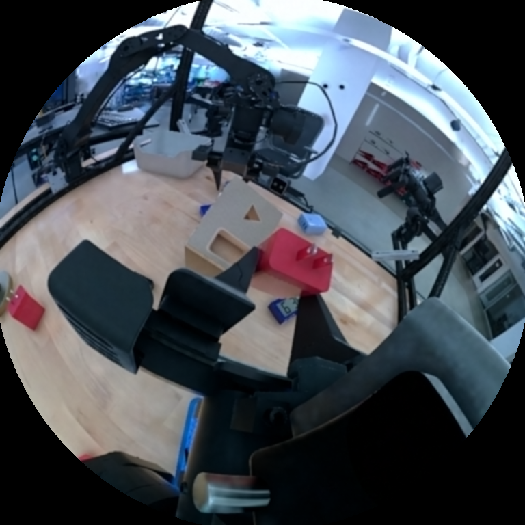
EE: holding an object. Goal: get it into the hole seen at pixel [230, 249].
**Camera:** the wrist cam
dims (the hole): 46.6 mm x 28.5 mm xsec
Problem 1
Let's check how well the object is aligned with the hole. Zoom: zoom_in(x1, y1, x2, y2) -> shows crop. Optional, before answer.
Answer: zoom_in(200, 200, 380, 380)
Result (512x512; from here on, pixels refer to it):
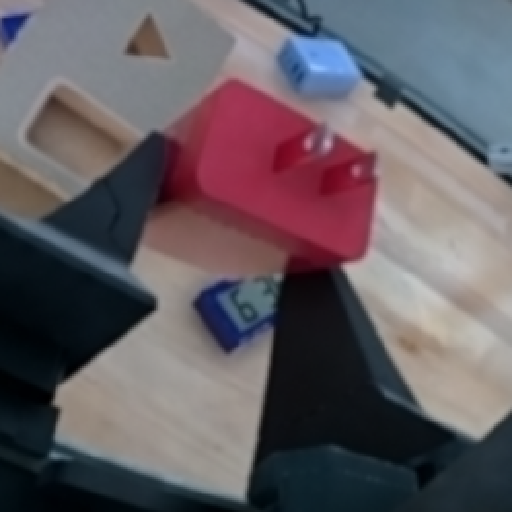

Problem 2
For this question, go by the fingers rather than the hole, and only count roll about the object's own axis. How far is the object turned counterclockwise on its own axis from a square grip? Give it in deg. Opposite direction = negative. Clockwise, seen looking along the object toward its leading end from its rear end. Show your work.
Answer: Across its leading end, its midline runs from (173, 260) to (197, 176)
Square in the fingers, that would run from (168, 258) to (202, 179)
So it's rolled about 7° counterclockwise
Answer: 7

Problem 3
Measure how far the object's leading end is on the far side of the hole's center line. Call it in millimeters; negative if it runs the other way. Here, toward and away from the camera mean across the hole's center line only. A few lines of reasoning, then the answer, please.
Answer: Leading end at (186, 217), hole at (87, 140)
Gap along the axis ≈ 65.9 mm
Pushed straight in, it lands at (107, 204)
Its miss has a component of 21.2 px to the far side
Scale that way ≈ 2.32 px/mm
Offset = 21.2 / 2.32 = 9.1 mm
Answer: 9.1

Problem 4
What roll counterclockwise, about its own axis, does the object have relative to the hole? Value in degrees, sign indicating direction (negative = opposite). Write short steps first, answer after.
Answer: Across its leading end, its midline runs from (173, 260) to (197, 176)
Matched to the hole, that would run from (168, 257) to (202, 179)
So it's rolled about 7° counterclockwise
Answer: 7

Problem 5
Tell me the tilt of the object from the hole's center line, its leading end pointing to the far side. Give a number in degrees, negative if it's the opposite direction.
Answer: 3

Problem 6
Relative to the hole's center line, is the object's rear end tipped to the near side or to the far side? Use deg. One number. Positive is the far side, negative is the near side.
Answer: -3

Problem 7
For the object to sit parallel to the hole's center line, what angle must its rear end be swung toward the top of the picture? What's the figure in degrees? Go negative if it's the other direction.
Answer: -14

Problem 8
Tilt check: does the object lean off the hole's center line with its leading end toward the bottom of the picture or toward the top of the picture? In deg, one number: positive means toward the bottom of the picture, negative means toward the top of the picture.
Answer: 14

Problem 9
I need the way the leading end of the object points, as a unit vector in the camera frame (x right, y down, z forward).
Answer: [-0.42, 0.24, 0.88]

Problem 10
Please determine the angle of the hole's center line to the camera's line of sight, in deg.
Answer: 19°

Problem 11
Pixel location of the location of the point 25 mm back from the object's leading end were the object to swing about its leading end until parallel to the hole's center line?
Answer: (233, 225)
